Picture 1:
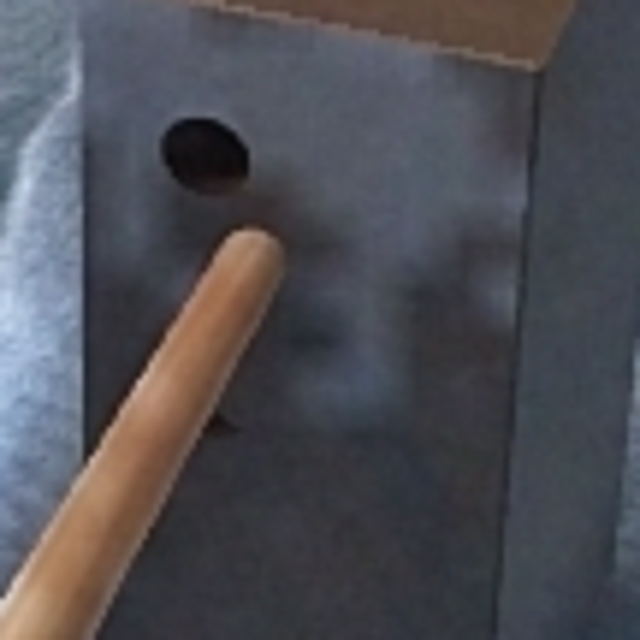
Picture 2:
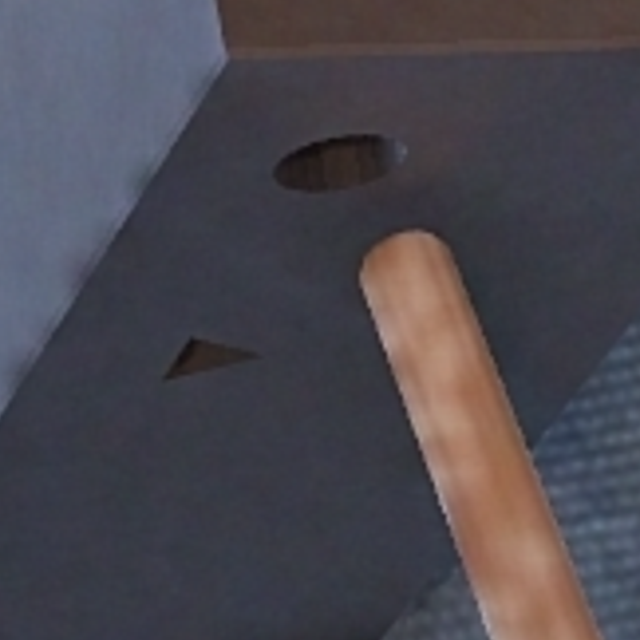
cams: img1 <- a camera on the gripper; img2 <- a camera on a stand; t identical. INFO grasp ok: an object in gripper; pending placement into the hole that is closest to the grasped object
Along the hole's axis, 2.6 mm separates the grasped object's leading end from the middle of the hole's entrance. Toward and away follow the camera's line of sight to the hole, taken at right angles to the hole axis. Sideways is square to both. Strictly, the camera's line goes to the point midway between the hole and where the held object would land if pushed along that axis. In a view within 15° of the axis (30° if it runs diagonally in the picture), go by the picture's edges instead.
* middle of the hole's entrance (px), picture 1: [205, 157]
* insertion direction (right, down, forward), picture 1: [0.32, -0.59, 0.74]

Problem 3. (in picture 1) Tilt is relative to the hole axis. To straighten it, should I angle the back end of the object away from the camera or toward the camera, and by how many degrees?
Away from the camera, 12 degrees

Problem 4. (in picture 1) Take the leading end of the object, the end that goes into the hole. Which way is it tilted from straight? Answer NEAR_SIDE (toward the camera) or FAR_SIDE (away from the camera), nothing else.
FAR_SIDE

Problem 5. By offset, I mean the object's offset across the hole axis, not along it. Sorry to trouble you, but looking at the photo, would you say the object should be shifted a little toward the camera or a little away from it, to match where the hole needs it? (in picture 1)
toward

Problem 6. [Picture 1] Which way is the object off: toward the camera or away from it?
Away from the camera, 4 mm.
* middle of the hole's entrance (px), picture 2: [339, 163]
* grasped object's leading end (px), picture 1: [256, 254]
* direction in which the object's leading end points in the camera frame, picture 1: [0.23, -0.45, 0.86]
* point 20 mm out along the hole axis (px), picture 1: [125, 288]
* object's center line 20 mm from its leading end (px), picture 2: [501, 521]
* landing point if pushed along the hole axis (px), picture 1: [266, 237]
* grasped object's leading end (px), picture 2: [398, 248]
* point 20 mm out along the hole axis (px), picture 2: [396, 473]
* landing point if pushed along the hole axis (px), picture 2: [391, 210]
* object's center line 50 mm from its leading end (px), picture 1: [103, 522]

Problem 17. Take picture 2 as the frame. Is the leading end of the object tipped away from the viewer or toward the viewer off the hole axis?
away

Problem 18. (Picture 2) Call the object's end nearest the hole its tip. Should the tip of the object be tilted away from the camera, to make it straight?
No

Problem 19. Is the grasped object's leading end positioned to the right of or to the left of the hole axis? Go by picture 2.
right

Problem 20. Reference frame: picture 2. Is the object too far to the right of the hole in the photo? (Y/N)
Y
